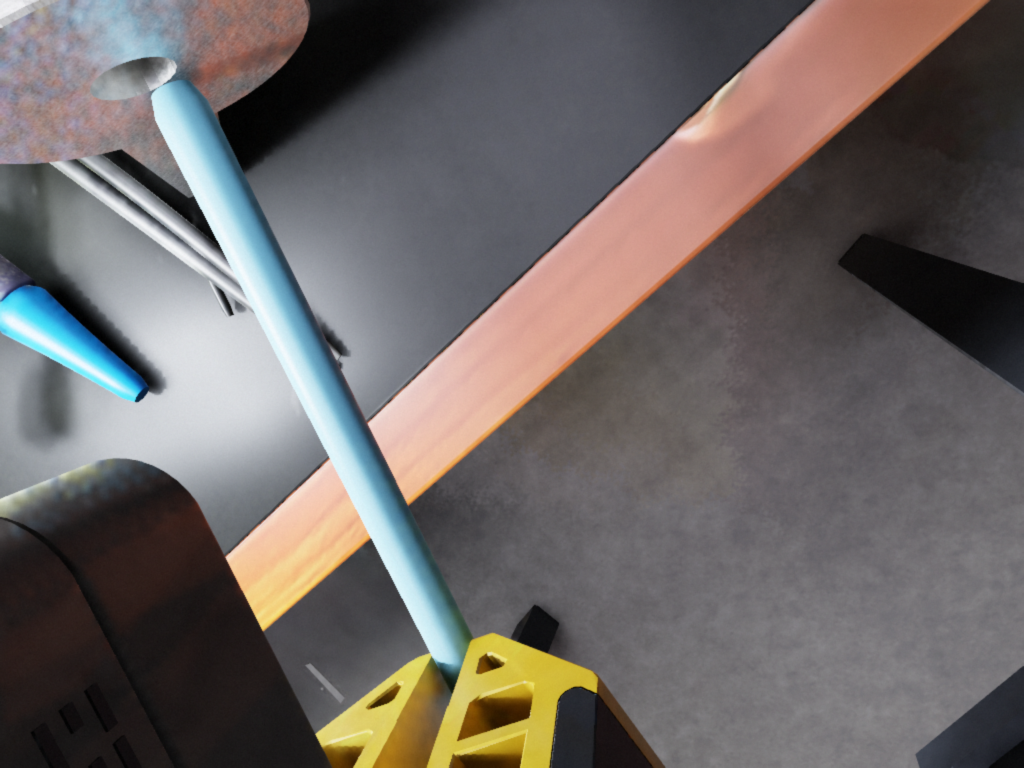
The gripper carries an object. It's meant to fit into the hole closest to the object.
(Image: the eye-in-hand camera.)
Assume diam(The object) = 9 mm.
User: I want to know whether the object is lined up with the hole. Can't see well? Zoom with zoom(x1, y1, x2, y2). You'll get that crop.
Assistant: zoom(30, 0, 320, 290)
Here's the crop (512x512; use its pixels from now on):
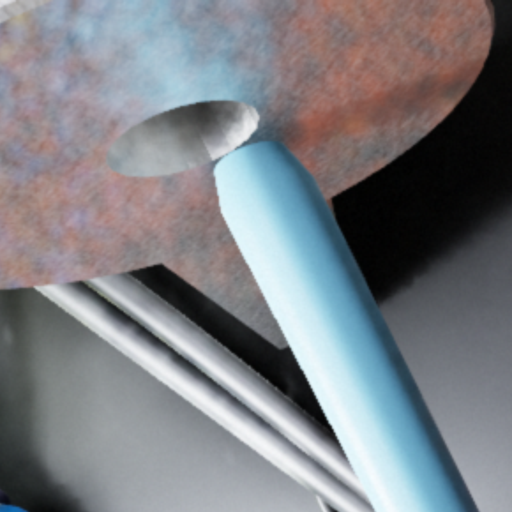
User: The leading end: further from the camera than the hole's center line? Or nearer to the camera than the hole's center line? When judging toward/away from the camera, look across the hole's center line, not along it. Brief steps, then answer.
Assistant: Leading end at (250, 159), hole at (184, 139)
Gap along the axis ≈ 0.9 mm
Pushed straight in, it lands at (246, 150)
Its miss has a component of 31.2 px further from the camera
Scale that way ≈ 4.47 px/mm
Offset = 31.2 / 4.47 = 7.0 mm
Answer: further
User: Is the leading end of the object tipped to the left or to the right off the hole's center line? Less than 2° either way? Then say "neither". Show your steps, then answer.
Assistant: Leading end at (250, 159)
30 mm back along its center line: (399, 453)
If it were straight, that would be at (394, 455)
The difference has a component of 4.7 px to the right
At about 10.74 px/mm, that's 4.7 / 10.74 = 0.4 mm
Its rear end leans asin(0.4 / 30) = 1° that way, so its leading end points to the left
Answer: neither
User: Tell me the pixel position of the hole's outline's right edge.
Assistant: (258, 113)
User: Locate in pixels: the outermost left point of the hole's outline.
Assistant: (107, 166)
